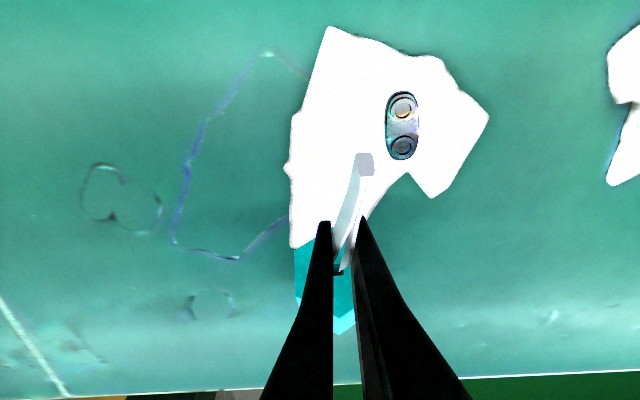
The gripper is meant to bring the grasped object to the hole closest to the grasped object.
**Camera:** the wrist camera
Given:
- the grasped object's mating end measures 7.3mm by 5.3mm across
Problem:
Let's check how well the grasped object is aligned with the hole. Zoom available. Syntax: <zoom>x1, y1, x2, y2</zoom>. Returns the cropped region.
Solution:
<zoom>280, 230, 380, 330</zoom>
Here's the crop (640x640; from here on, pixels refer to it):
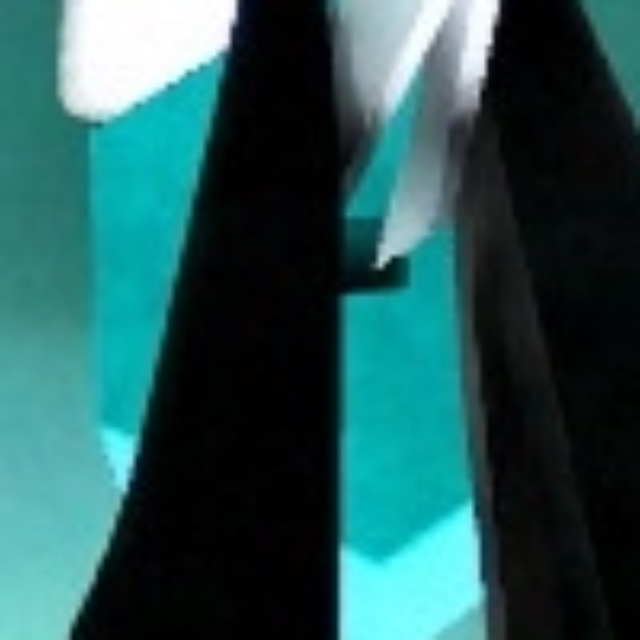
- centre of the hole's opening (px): (356, 255)
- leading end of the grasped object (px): (344, 268)
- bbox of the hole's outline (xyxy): [302, 214, 411, 296]
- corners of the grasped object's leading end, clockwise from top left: (301, 265), (387, 260), (388, 272), (302, 276)
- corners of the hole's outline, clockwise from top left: (302, 220), (405, 214), (411, 290), (306, 296)
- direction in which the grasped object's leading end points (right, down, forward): [-0.01, 0.33, 0.94]
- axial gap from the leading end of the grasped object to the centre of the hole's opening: 12.5 mm
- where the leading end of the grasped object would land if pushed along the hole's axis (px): (346, 319)
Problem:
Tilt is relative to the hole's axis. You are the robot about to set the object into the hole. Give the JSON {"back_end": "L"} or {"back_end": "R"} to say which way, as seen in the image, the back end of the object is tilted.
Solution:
{"back_end": "R"}
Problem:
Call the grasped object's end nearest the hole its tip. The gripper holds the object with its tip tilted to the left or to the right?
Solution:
The tip is tilted to the left.
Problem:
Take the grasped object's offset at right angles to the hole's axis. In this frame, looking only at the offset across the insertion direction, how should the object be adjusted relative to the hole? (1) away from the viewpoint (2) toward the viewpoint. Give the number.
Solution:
1
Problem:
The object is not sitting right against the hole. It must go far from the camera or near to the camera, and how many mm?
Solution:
Far from the camera, by 5.0 mm.
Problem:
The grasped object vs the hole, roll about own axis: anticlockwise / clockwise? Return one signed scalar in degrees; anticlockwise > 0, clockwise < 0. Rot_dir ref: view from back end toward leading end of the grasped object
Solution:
0
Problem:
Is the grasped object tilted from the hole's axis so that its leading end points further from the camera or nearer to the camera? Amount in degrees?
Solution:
further, 10°
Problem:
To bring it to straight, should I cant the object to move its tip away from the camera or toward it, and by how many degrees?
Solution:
Tip toward the camera, 10°
